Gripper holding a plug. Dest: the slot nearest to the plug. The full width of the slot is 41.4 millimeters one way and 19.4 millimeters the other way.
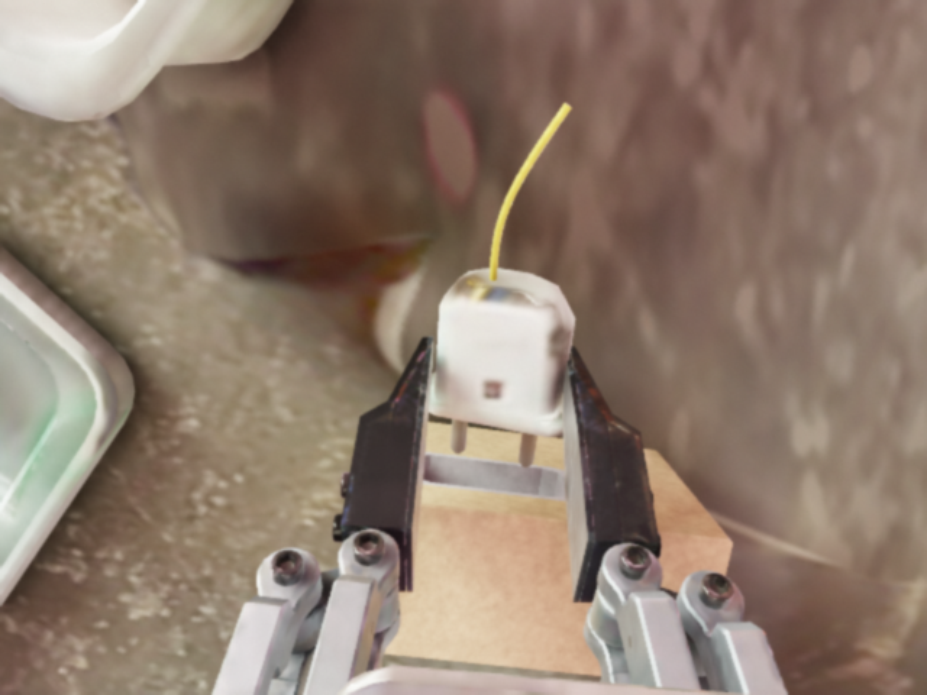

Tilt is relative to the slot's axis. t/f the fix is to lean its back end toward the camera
false
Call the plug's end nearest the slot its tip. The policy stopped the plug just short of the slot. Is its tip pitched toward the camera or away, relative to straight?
Its tip is pitched away from the camera.
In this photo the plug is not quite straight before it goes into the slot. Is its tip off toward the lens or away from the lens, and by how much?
Away from the lens, 24°
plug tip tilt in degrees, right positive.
2
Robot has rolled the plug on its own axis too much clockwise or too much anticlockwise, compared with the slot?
clockwise
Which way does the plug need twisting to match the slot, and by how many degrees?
Counterclockwise, 13°
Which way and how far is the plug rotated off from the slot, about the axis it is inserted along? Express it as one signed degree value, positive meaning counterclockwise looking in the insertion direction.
-13°
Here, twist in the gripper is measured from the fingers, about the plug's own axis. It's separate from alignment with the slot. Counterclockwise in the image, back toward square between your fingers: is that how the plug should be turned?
Yes
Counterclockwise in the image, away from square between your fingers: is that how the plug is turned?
No
